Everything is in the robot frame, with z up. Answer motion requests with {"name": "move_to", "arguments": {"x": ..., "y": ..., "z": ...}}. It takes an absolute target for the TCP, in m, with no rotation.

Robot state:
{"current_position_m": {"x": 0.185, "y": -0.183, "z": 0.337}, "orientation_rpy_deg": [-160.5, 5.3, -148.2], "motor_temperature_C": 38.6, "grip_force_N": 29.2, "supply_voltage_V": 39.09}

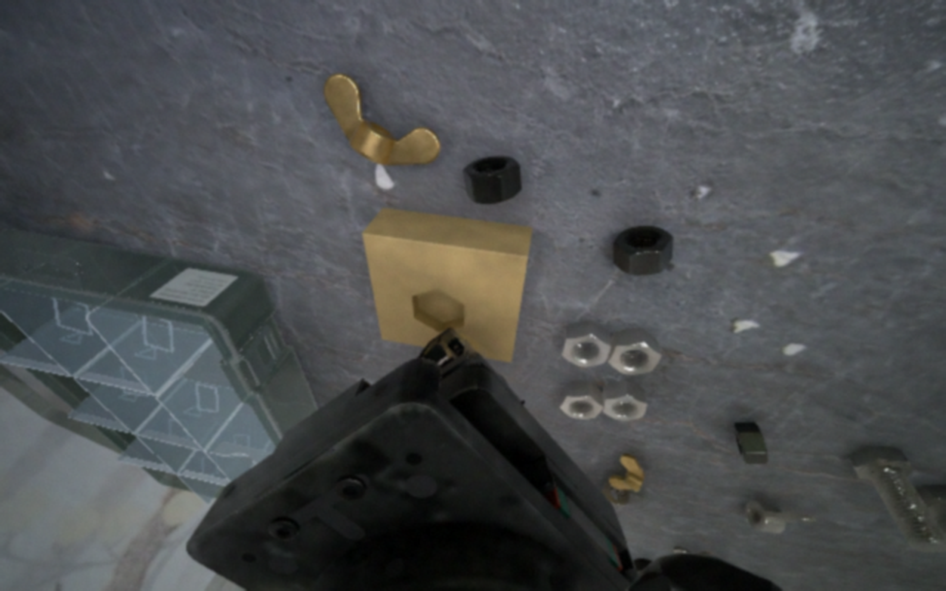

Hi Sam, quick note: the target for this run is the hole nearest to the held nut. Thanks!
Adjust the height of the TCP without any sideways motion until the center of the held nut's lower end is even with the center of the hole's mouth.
{"name": "move_to", "arguments": {"x": 0.185, "y": -0.183, "z": 0.321}}
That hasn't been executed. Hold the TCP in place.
{"name": "move_to", "arguments": {"x": 0.185, "y": -0.183, "z": 0.337}}
